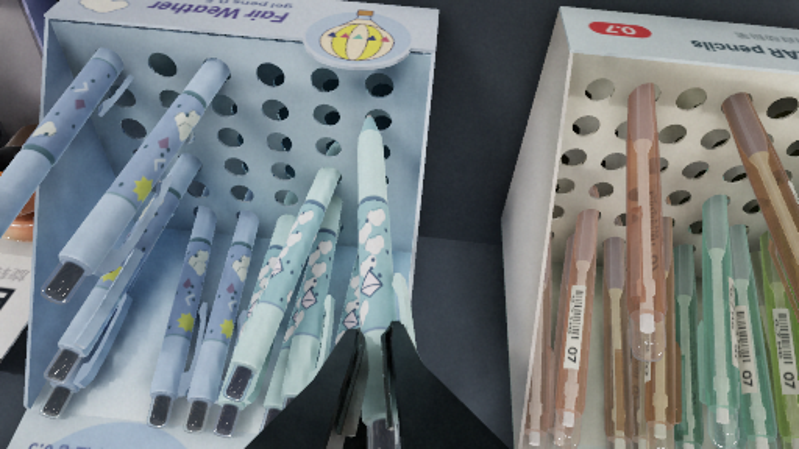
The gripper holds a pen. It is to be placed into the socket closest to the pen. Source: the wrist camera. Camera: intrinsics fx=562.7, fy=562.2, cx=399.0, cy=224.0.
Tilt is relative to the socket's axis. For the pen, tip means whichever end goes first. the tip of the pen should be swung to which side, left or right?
right

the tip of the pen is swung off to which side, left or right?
left

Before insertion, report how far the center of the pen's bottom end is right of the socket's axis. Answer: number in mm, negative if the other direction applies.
-4

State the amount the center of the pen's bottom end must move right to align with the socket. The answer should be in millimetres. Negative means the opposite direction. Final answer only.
4

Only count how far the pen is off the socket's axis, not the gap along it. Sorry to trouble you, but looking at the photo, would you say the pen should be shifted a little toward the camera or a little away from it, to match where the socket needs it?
away

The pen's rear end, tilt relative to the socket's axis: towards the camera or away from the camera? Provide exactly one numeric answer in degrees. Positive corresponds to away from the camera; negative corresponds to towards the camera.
2

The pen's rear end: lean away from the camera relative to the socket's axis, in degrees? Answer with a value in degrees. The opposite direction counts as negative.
2
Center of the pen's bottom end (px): (369, 116)
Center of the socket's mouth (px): (378, 120)
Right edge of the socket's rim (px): (392, 123)
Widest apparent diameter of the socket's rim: 28 px
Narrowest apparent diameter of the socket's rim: 22 px
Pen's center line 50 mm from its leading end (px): (373, 205)
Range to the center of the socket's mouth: 24.3 cm
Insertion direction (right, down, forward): [0.07, -0.72, 0.69]
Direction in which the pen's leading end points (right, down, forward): [-0.07, -0.76, 0.65]
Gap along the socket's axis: 3 mm
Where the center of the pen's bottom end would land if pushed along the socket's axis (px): (369, 113)
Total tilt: 8°
